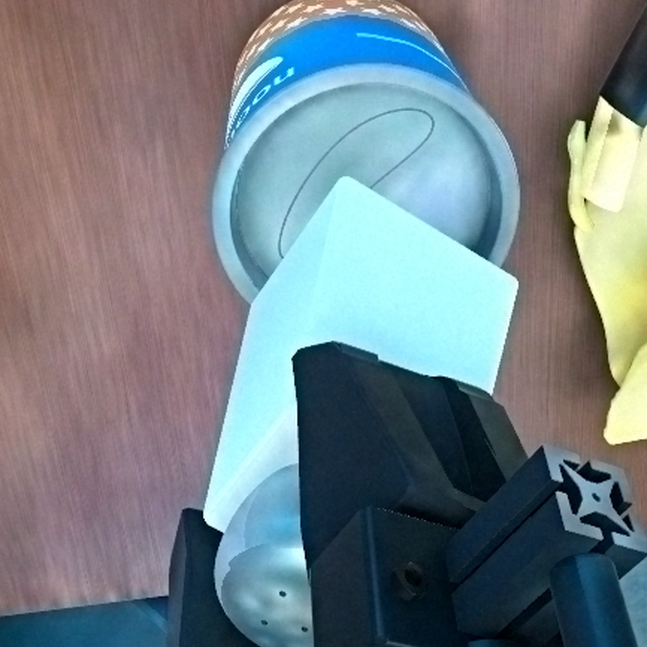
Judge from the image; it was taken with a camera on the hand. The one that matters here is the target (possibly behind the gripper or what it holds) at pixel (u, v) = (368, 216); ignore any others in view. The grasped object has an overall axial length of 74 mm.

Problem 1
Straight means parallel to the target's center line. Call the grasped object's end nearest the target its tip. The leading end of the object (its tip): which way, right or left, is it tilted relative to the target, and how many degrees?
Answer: Right, 15.5°

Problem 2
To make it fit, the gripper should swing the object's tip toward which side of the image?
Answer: Left

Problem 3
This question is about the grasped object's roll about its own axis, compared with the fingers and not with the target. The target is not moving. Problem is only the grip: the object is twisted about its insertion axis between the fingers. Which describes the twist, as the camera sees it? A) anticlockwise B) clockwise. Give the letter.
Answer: B

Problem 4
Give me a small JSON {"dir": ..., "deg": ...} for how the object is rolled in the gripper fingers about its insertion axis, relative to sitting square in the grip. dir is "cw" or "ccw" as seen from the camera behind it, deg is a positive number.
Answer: {"dir": "cw", "deg": 1.8}

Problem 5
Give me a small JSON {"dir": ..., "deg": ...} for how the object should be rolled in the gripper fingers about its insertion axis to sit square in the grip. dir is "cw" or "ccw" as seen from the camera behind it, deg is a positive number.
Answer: {"dir": "ccw", "deg": 1.8}

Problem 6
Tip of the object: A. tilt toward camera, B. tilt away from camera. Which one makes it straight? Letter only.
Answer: B

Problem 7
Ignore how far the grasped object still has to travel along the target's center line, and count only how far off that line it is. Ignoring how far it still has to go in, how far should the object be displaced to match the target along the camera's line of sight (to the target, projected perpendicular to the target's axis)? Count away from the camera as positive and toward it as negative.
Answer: +4.2 mm

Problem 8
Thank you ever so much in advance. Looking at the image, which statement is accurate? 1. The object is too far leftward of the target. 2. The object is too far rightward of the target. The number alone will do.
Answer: 1

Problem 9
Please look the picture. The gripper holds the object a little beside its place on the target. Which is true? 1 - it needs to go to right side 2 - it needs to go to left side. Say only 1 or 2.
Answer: 1

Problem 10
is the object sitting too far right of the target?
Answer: no
